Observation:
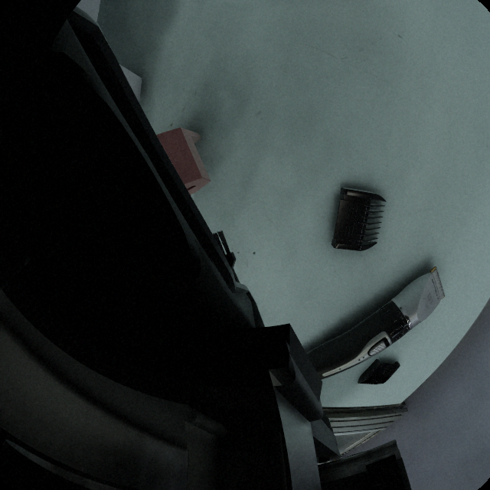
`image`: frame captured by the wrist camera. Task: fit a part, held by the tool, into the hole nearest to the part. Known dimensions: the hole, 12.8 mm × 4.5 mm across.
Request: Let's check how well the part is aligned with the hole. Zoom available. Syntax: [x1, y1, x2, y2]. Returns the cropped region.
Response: [150, 160, 250, 260]
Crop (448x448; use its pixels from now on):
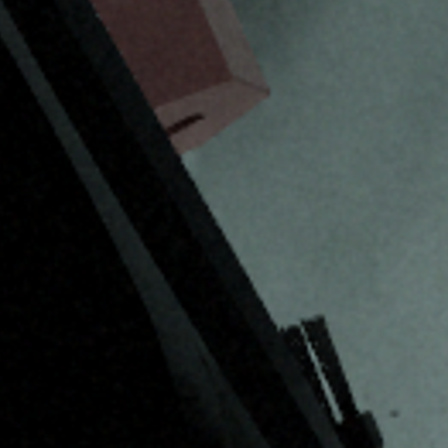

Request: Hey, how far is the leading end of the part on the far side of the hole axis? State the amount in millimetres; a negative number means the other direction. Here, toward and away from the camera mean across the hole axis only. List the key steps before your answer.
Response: Leading end at (276, 329), hole at (157, 137)
Gap along the axis ≈ 28.4 mm
Pushed straight in, it lands at (179, 108)
Its miss has a component of 17.6 px nearer to the camera
Scale that way ≈ 2.0 px/mm
Offset = 17.6 / 2.0 = 8.8 mm
So: -8.8

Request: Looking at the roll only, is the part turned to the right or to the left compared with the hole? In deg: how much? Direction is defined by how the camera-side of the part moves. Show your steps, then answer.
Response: Across its leading end, its midline runs from (238, 347) to (316, 310)
Matched to the hole, that would run from (235, 348) to (319, 309)
So it's rolled about 8° to the left
So: 8 degrees left

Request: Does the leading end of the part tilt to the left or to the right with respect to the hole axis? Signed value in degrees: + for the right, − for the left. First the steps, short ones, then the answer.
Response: Leading end at (276, 329)
10 mm back along its center line: (310, 409)
If it were straight, that would be at (312, 408)
The difference has a component of 2.4 px to the left
At about 8.69 px/mm, that's 2.4 / 8.69 = 0.3 mm
Its tail end leans asin(0.3 / 10) = 2° that way, so its leading end points to the right
So: 2

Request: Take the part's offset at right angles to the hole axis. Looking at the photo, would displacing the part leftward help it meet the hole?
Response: Yes

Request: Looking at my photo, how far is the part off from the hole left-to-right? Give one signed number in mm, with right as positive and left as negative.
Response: +3.8 mm

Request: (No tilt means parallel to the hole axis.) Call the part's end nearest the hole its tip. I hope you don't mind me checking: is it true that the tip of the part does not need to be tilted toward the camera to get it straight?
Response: No

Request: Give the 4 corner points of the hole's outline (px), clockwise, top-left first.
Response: (109, 159), (195, 112), (207, 116), (123, 161)

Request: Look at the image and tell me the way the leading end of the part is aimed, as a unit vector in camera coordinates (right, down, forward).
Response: [-0.39, -0.92, 0.01]

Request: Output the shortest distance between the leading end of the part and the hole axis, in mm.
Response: 9.6
